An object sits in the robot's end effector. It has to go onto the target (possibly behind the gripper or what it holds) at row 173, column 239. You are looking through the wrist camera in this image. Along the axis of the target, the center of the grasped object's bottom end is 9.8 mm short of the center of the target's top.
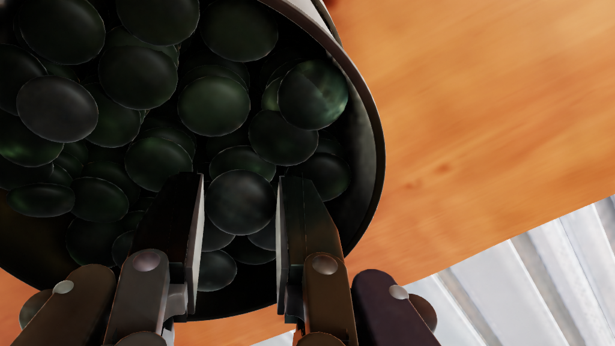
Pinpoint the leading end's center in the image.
(240, 200)

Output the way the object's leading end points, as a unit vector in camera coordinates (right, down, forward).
[-0.07, -0.40, 0.91]

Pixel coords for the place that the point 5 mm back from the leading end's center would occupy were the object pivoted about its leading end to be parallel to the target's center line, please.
(240, 211)

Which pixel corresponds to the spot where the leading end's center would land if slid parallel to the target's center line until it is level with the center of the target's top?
(241, 178)

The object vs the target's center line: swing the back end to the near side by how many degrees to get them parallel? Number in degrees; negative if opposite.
-16

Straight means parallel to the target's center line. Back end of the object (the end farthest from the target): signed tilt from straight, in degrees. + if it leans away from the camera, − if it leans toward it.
-16°

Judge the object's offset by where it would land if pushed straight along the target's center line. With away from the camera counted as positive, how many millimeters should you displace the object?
-2.0 mm

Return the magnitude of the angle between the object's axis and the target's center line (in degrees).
17 degrees
